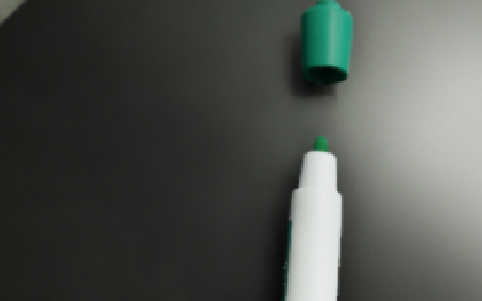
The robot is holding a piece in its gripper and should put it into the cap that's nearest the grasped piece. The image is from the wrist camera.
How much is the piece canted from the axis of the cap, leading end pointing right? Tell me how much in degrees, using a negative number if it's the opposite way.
1

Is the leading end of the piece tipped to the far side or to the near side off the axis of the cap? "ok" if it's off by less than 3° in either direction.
ok

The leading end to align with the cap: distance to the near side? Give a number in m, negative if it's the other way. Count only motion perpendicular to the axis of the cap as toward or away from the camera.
0.000

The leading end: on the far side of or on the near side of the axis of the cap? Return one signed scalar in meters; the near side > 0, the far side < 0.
0.000
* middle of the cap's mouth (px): [325, 75]
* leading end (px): [321, 137]
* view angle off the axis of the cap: 65°
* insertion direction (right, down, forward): [0.03, -0.98, 0.21]
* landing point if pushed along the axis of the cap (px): [324, 75]
